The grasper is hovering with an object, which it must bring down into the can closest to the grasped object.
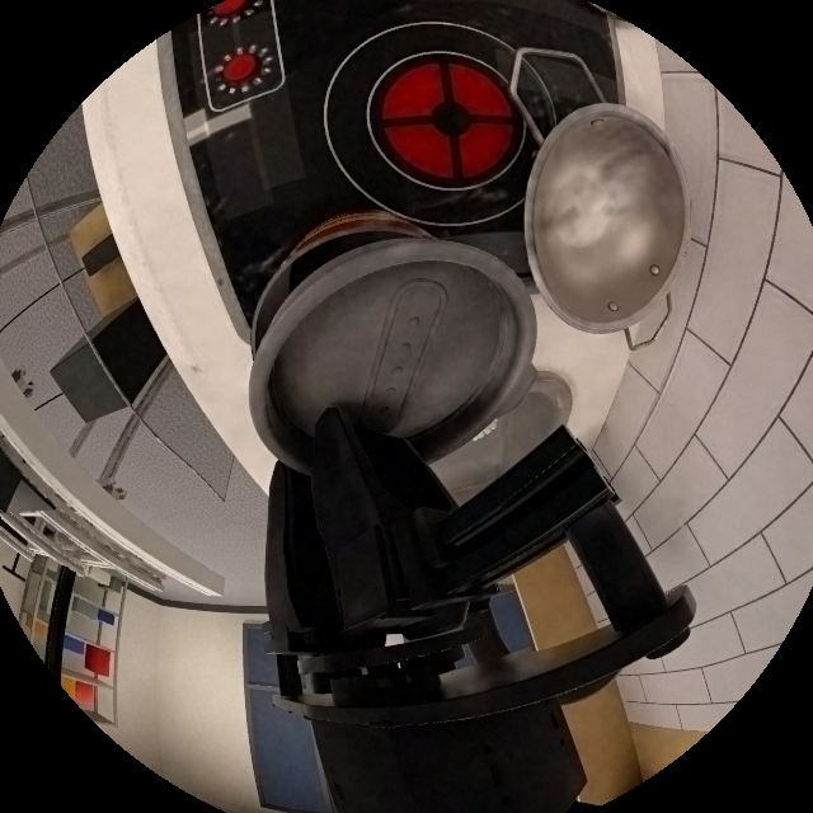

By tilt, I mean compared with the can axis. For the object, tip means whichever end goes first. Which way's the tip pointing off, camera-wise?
Toward the camera.
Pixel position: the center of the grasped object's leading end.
(395, 366)
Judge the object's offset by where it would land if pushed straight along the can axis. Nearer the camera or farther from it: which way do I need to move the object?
Farther from it.
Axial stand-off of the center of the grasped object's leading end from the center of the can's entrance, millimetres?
8.9 mm
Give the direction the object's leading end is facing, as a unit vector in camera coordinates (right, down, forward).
[-0.36, -0.70, 0.61]
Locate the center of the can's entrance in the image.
(375, 353)
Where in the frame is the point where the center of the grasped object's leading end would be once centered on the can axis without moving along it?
(379, 373)
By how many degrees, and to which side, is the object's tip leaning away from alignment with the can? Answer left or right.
10 degrees, left
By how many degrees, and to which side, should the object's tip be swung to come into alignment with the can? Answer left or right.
10 degrees, right
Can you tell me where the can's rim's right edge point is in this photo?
(490, 331)
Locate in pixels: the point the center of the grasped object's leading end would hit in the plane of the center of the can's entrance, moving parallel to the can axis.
(390, 347)
